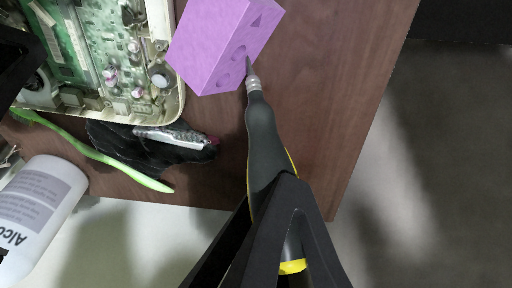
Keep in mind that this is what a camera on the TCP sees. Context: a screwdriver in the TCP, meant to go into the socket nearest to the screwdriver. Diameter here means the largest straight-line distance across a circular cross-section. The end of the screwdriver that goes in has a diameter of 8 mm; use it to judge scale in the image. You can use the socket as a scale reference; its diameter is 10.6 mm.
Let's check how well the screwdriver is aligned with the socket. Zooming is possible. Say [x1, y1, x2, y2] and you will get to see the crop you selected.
[220, 10, 320, 110]
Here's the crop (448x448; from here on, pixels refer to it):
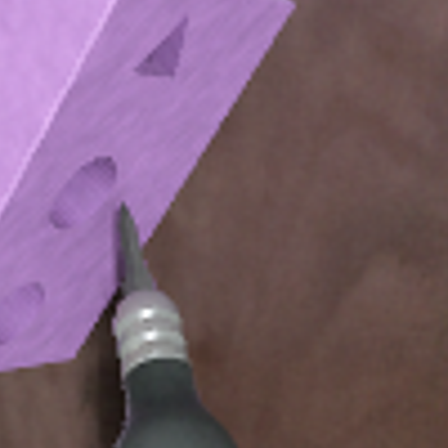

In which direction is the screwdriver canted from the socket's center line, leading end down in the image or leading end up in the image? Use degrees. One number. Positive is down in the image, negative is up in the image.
-26

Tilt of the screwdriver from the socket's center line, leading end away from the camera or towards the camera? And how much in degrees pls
away, 19 degrees

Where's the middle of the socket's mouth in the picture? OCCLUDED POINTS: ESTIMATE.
(84, 194)

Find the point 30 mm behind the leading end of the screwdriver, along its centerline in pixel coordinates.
(165, 415)

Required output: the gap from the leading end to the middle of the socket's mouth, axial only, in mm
4.6 mm

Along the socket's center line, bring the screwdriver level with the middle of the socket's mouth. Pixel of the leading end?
(98, 179)
